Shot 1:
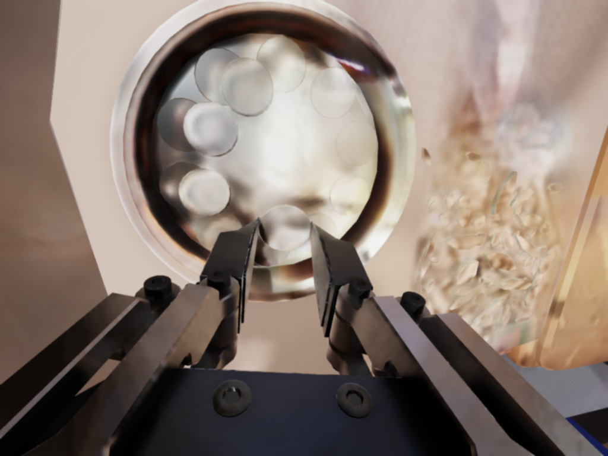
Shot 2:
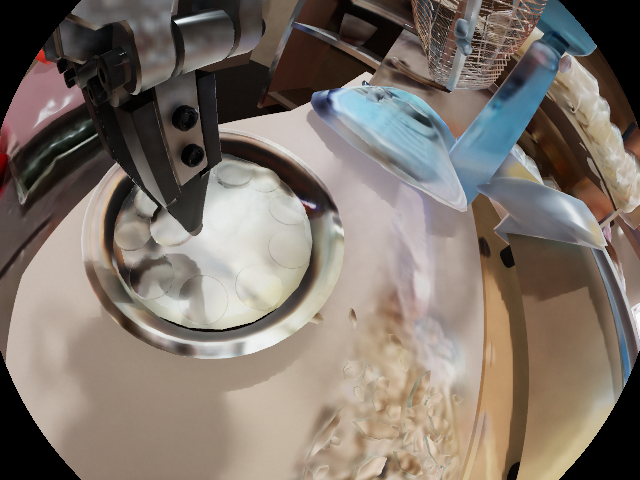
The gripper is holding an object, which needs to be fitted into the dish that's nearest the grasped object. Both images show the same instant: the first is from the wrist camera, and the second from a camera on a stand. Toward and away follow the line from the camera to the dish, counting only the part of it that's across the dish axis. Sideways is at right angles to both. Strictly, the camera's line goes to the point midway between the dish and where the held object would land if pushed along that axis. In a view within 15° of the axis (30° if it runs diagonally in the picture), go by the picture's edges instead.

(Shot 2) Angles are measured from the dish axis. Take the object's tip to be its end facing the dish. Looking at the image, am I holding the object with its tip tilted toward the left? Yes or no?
No

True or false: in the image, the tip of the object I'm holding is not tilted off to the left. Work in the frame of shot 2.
True

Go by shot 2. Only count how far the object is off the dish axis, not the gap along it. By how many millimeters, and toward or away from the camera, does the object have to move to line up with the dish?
18 mm away from the camera.

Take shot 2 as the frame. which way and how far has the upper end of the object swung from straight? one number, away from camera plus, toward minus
-3°

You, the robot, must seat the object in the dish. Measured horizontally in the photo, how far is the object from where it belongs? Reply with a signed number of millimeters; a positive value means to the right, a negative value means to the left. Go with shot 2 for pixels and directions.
-19 mm

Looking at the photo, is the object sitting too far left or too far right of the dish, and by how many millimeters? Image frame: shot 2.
Too far left, 19 mm
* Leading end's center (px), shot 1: [284, 227]
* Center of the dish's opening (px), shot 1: [281, 168]
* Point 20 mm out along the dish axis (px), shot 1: [288, 174]
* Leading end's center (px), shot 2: [176, 220]
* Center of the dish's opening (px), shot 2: [214, 205]
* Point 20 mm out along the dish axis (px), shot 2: [216, 177]
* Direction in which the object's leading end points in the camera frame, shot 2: [-0.14, 0.43, 0.89]
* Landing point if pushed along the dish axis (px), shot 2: [179, 237]
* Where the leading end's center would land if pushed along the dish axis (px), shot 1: [280, 219]
